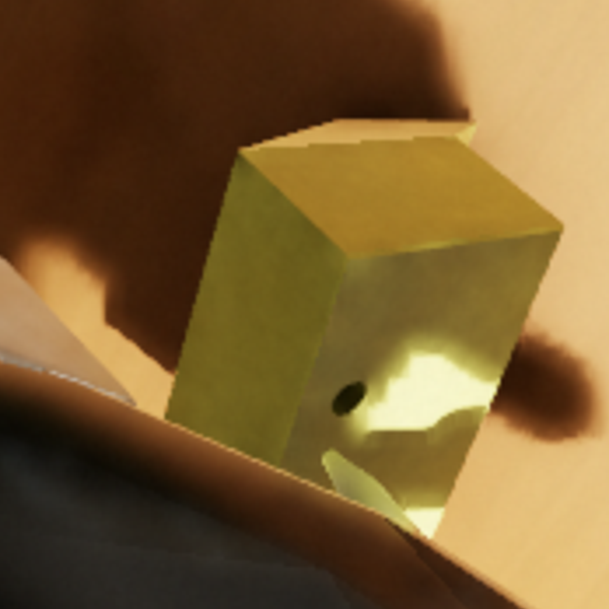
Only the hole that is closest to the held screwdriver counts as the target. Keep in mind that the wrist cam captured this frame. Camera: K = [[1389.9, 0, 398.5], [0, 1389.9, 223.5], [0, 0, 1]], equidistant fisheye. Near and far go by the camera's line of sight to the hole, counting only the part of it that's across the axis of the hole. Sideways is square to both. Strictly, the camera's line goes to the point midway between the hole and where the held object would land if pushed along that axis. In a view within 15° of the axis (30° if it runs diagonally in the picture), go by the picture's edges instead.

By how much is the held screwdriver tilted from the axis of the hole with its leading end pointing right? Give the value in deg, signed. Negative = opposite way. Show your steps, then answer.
Leading end at [328, 455]
10 mm back along its center line: [372, 506]
If it were straight, that would be at [373, 505]
The difference has a component of 1.4 px left
At about 8.0 px/mm, that's 1.4 / 8.0 = 0.2 mm
Its back end leans asin(0.2 / 10) = 1° that way, so its leading end points right
Answer: +1

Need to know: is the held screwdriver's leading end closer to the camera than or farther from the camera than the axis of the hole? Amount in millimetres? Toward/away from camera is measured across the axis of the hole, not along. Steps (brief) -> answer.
Leading end at [328, 455], hole at [349, 399]
Gap along the axis ≈ 2.7 mm
Pushed straight in, it lands at [316, 442]
Its miss has a component of 9.9 px farther from the camera
Scale that way ≈ 4.22 px/mm
Offset = 9.9 / 4.22 = 2.3 mm
Answer: farther, 2.3 mm
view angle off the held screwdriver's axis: 58°
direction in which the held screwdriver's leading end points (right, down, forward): [-0.58, -0.54, 0.61]
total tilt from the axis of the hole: 1°
